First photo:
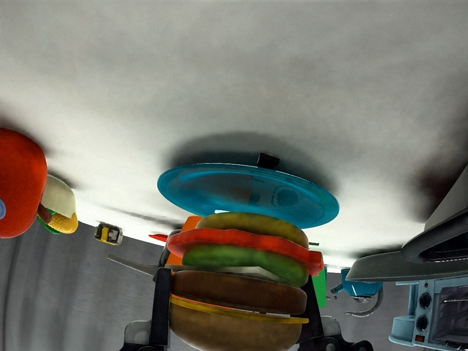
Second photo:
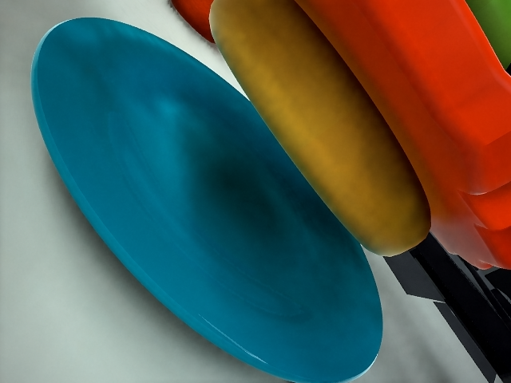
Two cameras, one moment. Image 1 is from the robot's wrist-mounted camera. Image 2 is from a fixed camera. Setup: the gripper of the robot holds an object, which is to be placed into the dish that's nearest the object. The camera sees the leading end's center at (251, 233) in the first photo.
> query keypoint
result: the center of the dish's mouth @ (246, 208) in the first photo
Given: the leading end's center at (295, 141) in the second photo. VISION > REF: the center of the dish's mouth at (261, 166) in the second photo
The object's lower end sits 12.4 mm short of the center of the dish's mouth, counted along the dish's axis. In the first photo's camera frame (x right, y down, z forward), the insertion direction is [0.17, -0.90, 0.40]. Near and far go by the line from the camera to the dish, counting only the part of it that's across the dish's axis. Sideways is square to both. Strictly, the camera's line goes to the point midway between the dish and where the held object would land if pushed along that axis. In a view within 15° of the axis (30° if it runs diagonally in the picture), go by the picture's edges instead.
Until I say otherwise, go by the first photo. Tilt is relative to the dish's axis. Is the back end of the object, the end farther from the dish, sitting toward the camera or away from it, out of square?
Toward the camera
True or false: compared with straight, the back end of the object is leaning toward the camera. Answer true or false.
true
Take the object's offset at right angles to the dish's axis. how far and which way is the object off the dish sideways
5 mm right
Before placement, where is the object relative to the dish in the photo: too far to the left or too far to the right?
It's too far to the right.
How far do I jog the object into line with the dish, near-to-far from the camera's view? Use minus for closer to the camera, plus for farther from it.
-4 mm
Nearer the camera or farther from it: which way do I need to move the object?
Nearer the camera.
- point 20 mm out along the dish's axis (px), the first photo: (240, 244)
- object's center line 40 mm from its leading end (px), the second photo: (473, 12)
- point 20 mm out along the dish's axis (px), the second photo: (319, 113)
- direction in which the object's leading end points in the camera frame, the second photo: [-0.78, 0.54, 0.30]
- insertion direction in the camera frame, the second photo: [-0.69, 0.60, 0.41]
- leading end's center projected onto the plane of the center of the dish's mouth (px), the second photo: (258, 175)
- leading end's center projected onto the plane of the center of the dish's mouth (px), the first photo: (255, 211)
